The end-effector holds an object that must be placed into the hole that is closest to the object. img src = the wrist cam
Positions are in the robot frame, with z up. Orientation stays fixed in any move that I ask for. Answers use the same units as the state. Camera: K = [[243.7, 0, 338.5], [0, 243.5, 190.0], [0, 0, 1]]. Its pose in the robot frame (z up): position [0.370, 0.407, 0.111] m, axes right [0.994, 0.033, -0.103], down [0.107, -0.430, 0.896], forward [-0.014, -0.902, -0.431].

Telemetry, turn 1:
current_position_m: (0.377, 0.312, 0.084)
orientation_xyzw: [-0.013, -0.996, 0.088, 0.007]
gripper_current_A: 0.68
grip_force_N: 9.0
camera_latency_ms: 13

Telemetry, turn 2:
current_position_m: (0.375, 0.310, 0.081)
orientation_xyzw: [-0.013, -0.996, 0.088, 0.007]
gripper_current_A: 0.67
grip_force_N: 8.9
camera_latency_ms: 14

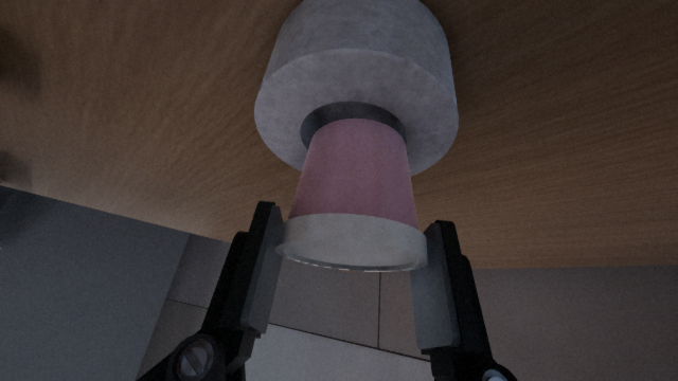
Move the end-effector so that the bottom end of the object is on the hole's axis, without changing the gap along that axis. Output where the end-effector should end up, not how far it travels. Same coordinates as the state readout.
(0.372, 0.311, 0.081)
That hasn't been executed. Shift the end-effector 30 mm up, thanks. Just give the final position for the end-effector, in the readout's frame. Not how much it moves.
(0.375, 0.310, 0.111)
